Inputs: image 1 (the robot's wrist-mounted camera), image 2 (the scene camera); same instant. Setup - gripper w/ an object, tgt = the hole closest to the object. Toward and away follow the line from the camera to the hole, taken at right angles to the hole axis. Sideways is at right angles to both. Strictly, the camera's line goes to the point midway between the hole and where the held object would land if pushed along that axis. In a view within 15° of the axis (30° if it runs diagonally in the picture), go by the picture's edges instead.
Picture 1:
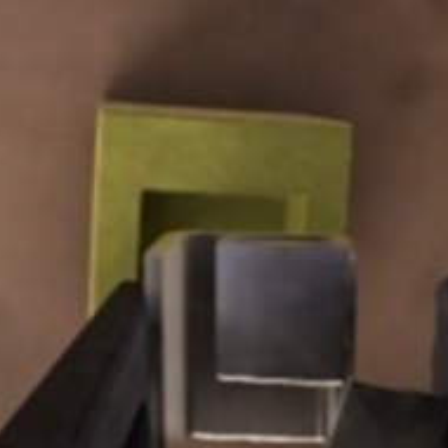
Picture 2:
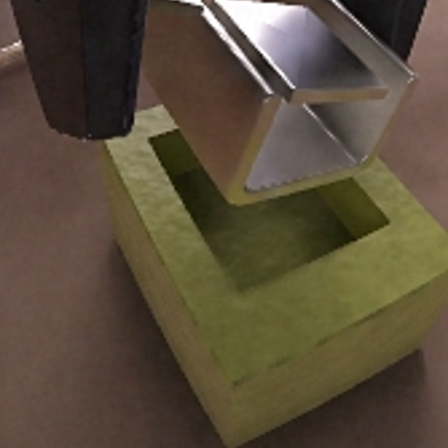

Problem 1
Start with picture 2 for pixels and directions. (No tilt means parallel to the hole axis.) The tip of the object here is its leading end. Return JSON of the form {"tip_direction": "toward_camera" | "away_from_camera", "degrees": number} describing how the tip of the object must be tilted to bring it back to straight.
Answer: {"tip_direction": "away_from_camera", "degrees": 7.1}

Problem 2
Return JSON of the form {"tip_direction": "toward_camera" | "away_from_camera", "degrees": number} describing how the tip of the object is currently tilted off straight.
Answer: {"tip_direction": "toward_camera", "degrees": 7.1}

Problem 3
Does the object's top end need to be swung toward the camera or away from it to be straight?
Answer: The top end needs to be swung toward the camera.

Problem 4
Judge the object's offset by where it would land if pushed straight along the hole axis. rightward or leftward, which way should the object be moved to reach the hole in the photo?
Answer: rightward

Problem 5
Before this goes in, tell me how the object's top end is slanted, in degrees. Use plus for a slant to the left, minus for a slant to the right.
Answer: -14.3°

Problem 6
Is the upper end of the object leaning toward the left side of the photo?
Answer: No

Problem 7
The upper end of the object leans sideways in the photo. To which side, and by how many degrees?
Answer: Right, 14.3°

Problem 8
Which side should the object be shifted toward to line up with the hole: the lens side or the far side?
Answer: the lens side

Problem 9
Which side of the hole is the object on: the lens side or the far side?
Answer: the far side

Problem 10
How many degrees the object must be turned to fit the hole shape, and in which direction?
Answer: 2.9° clockwise

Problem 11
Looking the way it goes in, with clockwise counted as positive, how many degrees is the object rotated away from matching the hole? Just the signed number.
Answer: -2.9

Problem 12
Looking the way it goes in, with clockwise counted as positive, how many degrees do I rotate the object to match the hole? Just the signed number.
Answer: +2.9
